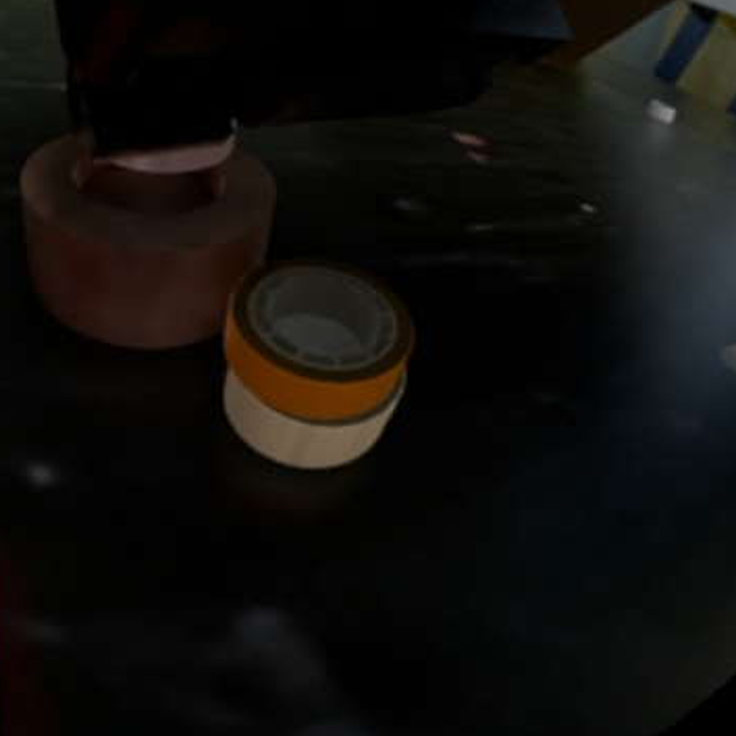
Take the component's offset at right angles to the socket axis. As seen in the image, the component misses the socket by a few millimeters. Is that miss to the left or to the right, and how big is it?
To the right, 2.3 mm

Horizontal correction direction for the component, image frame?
left

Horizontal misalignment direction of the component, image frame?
right

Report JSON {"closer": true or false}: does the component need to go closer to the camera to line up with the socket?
{"closer": true}
